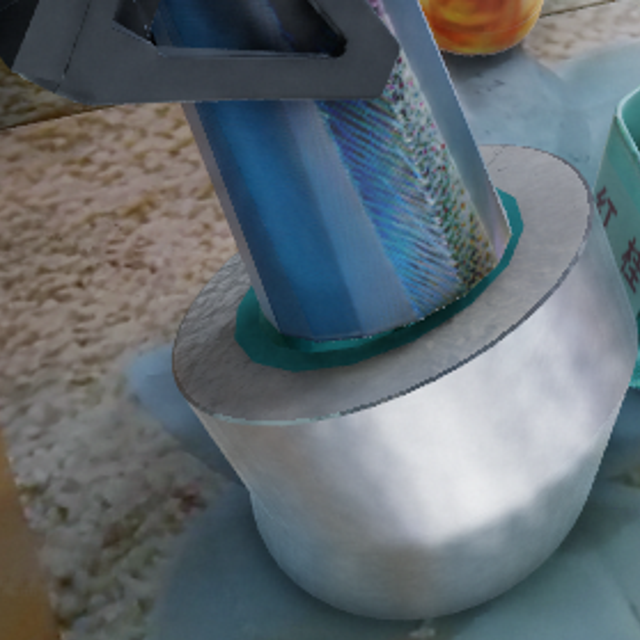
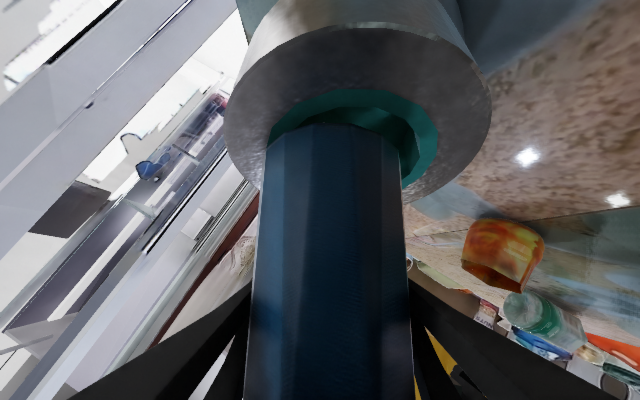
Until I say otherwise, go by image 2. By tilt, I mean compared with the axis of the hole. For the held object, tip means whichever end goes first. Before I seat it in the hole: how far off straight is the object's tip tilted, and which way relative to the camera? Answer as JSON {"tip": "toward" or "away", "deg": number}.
{"tip": "toward", "deg": 4.0}
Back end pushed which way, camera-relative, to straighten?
Toward the camera.
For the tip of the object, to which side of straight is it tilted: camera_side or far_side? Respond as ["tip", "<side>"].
["tip", "camera_side"]
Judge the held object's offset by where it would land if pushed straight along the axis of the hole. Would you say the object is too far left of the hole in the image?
Yes
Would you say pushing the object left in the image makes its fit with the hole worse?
Yes
